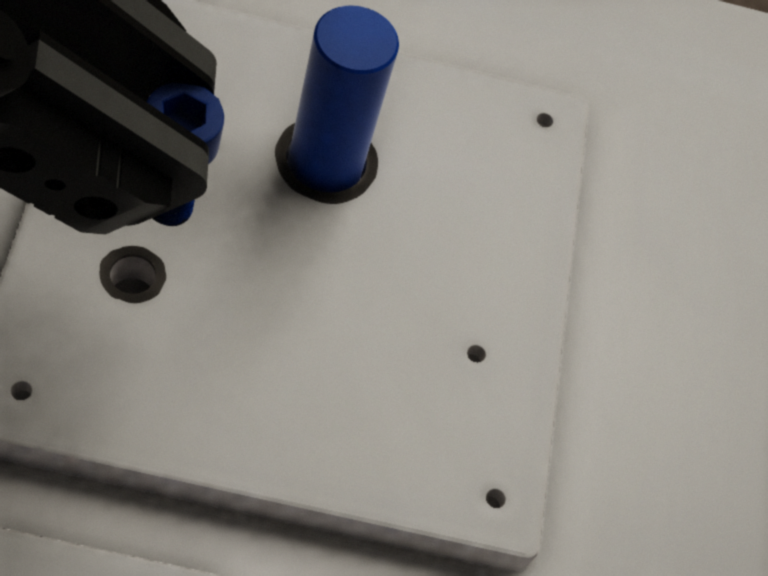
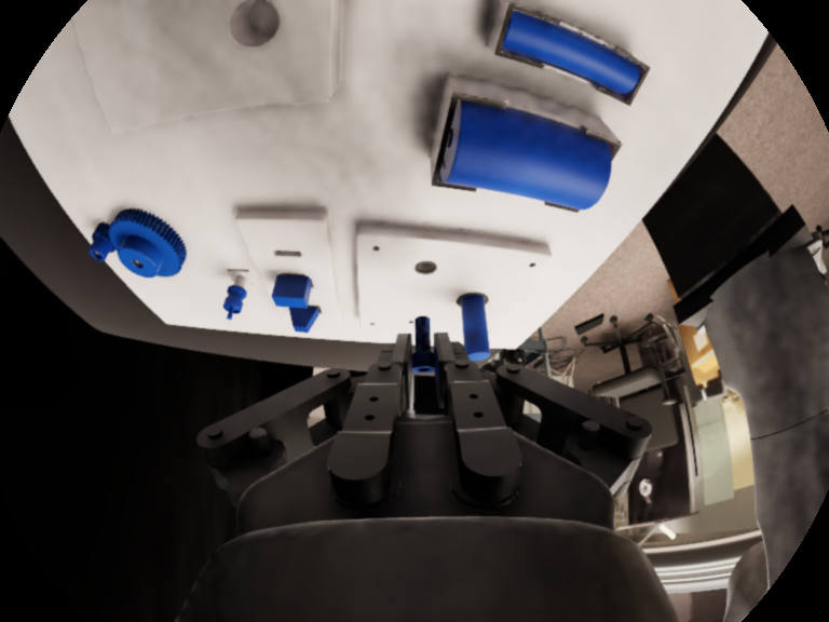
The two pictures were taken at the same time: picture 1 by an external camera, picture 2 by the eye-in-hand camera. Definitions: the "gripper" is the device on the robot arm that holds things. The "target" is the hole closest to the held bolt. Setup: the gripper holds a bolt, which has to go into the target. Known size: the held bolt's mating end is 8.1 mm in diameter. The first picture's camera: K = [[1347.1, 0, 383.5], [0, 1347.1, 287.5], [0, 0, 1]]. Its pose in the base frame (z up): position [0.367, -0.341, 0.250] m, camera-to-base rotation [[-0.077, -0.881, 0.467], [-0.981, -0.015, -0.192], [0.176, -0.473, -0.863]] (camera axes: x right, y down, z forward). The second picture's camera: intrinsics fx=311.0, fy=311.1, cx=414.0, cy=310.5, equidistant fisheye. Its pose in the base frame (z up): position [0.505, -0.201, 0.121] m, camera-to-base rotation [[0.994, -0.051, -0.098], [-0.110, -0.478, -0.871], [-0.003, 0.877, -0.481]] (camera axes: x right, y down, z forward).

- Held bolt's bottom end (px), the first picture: [169, 208]
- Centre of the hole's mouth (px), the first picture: [132, 273]
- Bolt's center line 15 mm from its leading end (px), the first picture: [177, 160]
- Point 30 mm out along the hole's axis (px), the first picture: [135, 191]
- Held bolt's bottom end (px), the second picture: [422, 318]
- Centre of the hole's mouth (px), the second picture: [425, 267]
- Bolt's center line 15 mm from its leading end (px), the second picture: [423, 345]
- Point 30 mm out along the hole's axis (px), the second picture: [426, 314]
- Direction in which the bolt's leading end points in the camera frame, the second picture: [-0.01, -0.90, 0.44]
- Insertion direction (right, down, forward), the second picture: [0.00, -0.88, 0.48]
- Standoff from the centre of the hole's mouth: 29 mm
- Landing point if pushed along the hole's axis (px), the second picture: [421, 274]
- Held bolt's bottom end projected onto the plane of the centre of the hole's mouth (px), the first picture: [163, 287]
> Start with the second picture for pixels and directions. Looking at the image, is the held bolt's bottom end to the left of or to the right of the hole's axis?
Left
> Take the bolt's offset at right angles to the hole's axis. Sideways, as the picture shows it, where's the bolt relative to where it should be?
Too far left
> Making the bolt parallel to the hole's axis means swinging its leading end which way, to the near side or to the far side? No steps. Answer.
Far side
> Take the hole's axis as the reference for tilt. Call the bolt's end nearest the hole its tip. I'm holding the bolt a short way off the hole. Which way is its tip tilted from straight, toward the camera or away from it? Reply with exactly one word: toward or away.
toward
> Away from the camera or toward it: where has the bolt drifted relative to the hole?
Away from it
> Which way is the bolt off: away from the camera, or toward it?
away
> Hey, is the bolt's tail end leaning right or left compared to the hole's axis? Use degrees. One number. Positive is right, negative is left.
1
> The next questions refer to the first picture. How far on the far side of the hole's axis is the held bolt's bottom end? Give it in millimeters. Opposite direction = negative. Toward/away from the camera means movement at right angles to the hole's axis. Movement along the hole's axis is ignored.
-3
